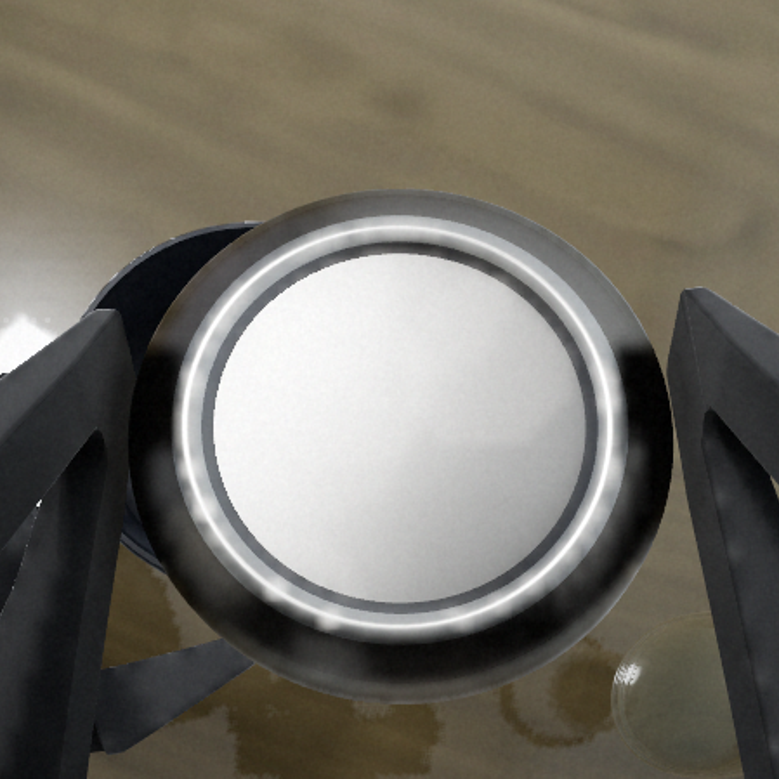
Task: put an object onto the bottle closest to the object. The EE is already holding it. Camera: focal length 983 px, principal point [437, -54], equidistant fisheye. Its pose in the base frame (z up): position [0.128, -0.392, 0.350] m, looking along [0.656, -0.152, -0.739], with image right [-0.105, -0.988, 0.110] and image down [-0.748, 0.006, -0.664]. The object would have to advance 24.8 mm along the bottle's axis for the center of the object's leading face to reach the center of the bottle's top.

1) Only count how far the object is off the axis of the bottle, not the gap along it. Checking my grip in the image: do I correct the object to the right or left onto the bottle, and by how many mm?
Left, 19.5 mm
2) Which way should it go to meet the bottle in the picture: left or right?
Left
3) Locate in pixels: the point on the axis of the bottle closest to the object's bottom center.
[244, 346]
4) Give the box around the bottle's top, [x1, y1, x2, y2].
[59, 220, 456, 594]
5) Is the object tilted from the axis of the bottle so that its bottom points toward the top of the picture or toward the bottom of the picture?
up
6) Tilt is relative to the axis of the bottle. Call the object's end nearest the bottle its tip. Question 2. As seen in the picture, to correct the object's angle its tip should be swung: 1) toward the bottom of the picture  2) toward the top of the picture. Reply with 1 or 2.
1
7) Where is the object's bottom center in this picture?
[400, 442]
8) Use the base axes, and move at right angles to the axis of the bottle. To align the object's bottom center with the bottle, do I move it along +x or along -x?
+x
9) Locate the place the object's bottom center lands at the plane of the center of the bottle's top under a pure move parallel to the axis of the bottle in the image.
[387, 479]
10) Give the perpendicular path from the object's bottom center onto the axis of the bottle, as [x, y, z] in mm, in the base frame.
[13.3, 18.2, 0.0]
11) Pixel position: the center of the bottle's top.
[255, 398]
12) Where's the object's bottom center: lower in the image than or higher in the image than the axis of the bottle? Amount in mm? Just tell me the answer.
lower, 11.3 mm
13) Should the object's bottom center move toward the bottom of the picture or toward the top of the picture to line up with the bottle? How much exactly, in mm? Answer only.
up, 11.3 mm
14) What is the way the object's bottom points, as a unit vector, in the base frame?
[0.02, -0.09, -1.00]
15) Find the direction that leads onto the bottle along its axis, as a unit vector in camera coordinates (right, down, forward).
[-0.11, 0.66, 0.74]
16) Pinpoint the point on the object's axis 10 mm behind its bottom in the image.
[399, 425]
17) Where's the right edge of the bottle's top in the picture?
[459, 408]
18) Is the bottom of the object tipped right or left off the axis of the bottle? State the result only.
right
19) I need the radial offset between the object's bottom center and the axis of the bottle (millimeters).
22.5 mm
